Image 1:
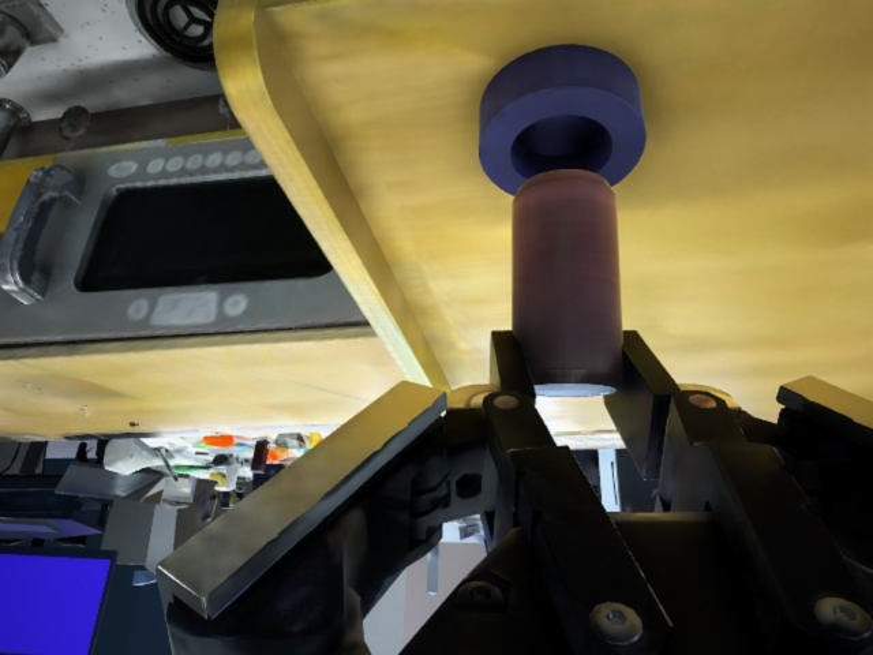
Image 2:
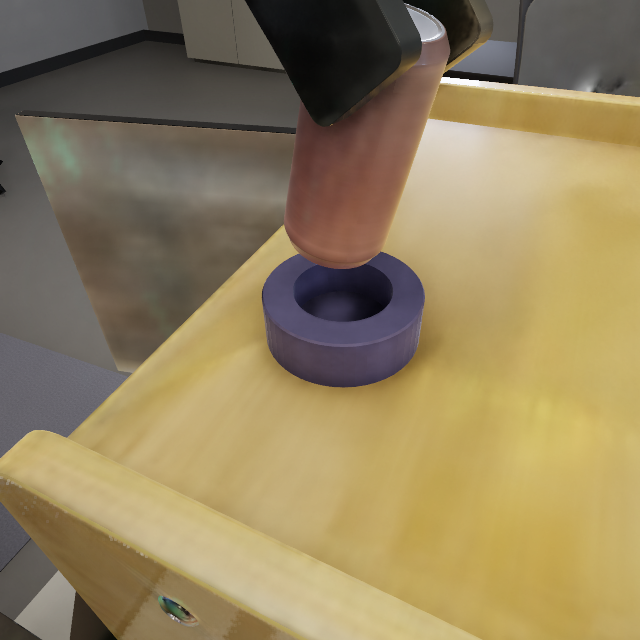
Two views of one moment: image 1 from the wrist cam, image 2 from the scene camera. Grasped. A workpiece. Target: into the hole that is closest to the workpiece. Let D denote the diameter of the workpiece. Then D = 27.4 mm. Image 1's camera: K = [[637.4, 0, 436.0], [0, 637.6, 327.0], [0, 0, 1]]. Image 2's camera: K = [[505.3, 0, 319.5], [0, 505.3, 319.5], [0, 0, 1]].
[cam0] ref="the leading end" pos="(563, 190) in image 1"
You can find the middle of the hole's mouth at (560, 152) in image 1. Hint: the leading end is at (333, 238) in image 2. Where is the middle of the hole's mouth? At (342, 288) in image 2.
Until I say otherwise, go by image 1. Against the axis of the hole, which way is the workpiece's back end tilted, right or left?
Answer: Left
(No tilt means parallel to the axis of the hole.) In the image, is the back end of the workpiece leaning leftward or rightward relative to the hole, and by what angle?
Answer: Leftward, 2°
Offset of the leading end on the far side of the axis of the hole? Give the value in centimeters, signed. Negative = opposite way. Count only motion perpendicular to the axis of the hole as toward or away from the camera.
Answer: -0.30
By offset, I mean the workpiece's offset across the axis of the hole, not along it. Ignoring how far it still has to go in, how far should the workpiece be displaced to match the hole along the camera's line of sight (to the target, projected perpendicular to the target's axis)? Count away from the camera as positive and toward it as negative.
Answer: +3.0 mm
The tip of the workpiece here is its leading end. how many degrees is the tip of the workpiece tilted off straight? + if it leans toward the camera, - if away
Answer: +13°
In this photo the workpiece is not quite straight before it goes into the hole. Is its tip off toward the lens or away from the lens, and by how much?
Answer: Toward the lens, 13°
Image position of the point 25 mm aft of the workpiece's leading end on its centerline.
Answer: (565, 278)
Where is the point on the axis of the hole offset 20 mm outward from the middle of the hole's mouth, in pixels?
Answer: (564, 209)
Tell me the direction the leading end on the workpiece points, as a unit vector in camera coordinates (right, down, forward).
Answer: [0.03, -0.97, 0.24]
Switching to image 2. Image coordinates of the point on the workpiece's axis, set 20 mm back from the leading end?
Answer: (348, 173)
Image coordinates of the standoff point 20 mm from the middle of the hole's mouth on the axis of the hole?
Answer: (343, 227)
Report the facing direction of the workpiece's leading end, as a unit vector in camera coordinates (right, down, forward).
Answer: [-0.16, 0.65, 0.74]
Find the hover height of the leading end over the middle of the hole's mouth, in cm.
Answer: 1.59
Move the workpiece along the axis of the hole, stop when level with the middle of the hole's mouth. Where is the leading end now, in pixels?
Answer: (333, 286)
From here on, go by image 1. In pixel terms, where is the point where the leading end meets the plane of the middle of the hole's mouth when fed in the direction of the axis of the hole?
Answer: (560, 145)
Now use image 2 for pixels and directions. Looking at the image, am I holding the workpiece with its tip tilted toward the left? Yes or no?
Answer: Yes
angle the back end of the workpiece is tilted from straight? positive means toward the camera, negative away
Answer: +7°
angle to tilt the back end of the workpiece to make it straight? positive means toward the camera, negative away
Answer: -7°
